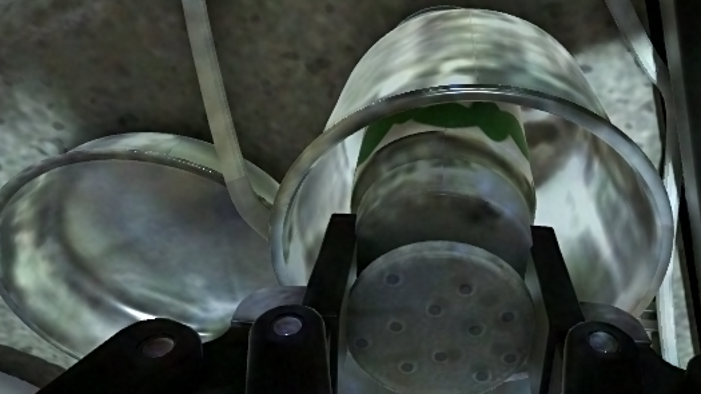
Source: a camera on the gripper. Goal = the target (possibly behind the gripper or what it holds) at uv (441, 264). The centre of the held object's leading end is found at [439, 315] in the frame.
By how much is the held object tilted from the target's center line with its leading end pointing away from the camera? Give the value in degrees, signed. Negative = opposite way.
7

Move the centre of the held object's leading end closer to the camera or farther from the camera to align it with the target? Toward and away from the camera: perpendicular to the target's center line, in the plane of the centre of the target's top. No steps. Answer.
Closer

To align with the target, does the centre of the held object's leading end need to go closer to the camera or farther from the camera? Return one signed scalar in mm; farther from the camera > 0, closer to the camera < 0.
-2.9
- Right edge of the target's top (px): [534, 266]
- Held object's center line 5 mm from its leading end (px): [439, 333]
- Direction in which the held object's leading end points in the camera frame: [0.00, -0.40, 0.91]
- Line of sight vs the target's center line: 46°
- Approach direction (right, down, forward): [0.01, -0.52, 0.86]
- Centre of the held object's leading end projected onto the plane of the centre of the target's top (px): [440, 274]
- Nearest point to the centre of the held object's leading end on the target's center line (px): [440, 305]
